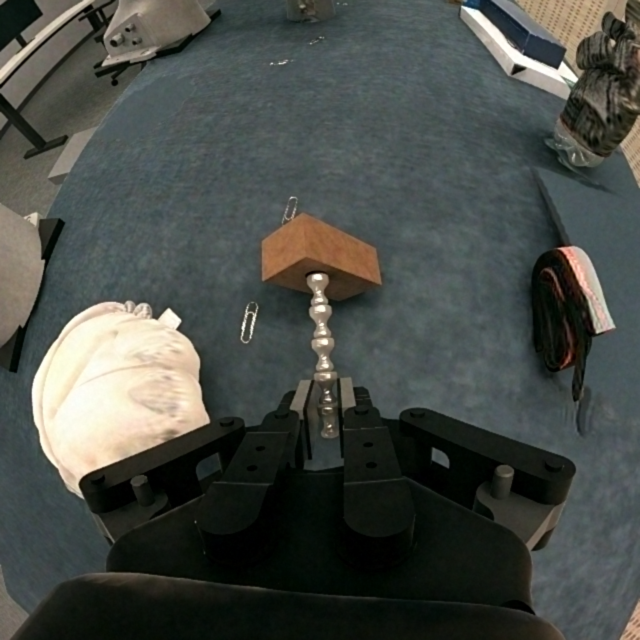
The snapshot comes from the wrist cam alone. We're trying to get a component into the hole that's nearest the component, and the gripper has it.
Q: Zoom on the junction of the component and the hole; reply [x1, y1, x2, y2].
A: [260, 230, 370, 340]
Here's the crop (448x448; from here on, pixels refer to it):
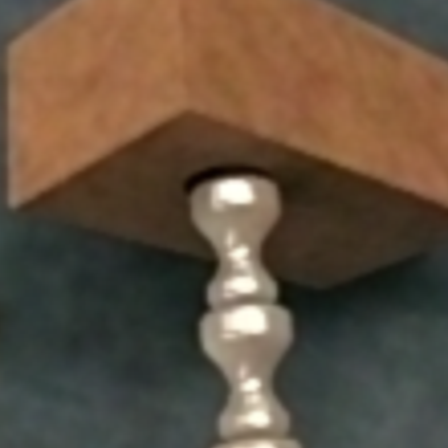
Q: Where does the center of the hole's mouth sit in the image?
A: [228, 184]
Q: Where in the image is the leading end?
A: [233, 187]
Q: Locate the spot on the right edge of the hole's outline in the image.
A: [273, 180]
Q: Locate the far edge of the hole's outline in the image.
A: [230, 201]
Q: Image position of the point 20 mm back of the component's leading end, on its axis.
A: [246, 345]
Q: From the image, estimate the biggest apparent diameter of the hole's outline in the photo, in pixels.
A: 91
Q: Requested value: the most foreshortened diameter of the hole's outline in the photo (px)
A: 37
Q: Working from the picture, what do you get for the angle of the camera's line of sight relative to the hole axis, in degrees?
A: 66
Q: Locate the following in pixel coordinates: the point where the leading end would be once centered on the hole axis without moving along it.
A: [229, 200]
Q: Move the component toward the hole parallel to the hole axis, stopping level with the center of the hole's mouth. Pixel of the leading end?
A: [232, 170]
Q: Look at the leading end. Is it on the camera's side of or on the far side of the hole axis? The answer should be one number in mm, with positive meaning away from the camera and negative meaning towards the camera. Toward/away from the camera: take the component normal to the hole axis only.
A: -3.9
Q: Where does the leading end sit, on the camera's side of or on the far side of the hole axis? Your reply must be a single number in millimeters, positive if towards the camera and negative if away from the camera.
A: 3.9
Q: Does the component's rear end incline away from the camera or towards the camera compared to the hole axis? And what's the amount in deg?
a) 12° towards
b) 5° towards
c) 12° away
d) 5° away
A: d
